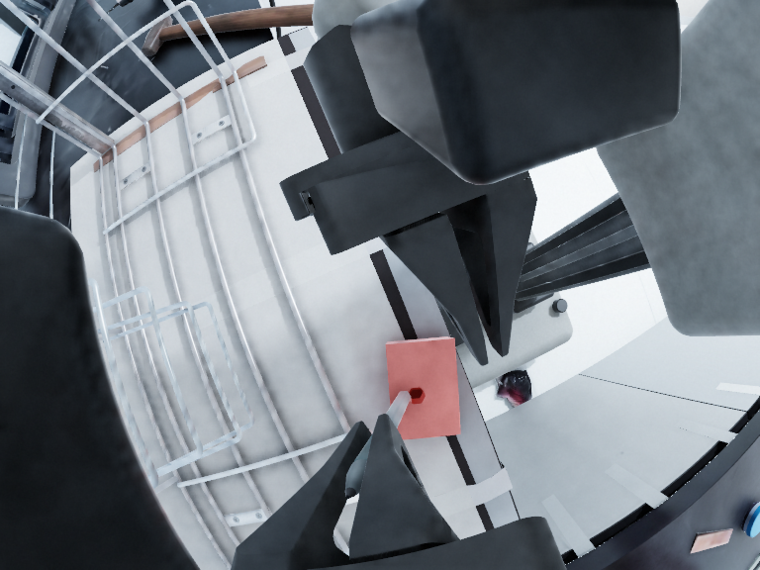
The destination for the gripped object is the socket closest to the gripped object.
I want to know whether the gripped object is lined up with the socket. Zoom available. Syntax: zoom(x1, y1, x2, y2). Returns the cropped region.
zoom(340, 350, 440, 450)
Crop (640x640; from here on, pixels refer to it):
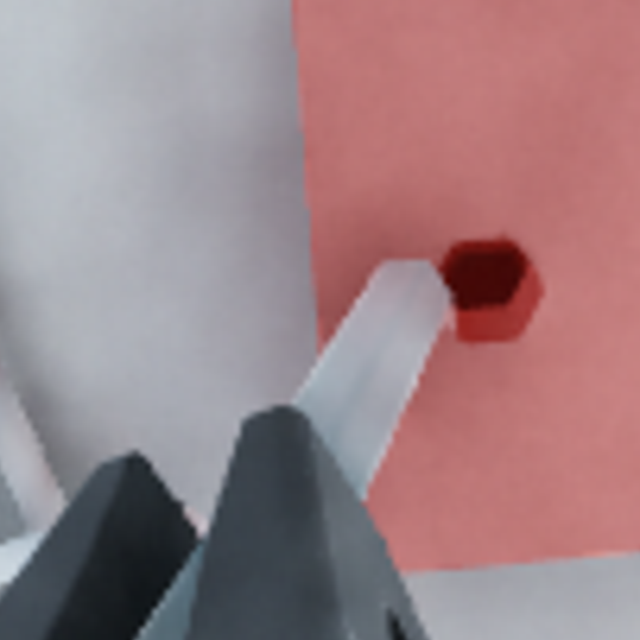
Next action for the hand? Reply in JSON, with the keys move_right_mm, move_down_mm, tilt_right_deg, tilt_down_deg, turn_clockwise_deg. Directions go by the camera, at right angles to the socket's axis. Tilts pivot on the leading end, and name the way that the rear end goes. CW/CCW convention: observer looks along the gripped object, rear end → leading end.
{"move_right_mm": 8.0, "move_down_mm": 0.3, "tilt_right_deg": 7, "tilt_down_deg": -1, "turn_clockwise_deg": 0}
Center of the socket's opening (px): [486, 291]
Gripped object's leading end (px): [407, 298]
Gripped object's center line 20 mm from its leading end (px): [383, 344]
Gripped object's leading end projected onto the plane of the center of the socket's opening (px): [407, 289]
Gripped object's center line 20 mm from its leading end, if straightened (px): [411, 342]
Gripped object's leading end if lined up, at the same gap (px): [488, 300]
